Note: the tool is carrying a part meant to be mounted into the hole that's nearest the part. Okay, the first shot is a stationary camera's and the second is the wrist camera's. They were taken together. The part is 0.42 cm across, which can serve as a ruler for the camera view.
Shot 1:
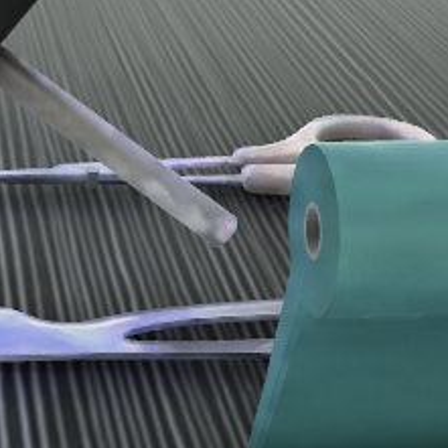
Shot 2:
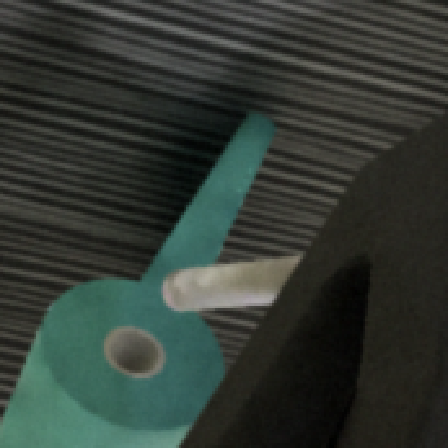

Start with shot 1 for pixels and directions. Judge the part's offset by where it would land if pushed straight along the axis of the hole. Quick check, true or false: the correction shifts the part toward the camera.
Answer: True

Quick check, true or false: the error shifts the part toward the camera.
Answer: False

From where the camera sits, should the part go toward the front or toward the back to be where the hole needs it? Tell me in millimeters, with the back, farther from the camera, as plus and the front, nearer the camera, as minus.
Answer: -2 mm

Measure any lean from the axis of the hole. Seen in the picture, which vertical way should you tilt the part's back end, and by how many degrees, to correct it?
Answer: Down, 36°

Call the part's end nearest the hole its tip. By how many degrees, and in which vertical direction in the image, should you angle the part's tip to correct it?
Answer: 36° up

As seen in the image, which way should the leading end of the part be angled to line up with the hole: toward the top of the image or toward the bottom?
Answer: top

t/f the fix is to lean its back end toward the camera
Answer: false

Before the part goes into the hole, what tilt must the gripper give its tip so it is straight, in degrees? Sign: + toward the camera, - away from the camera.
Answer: +5°

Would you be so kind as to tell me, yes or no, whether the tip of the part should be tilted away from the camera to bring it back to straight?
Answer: No
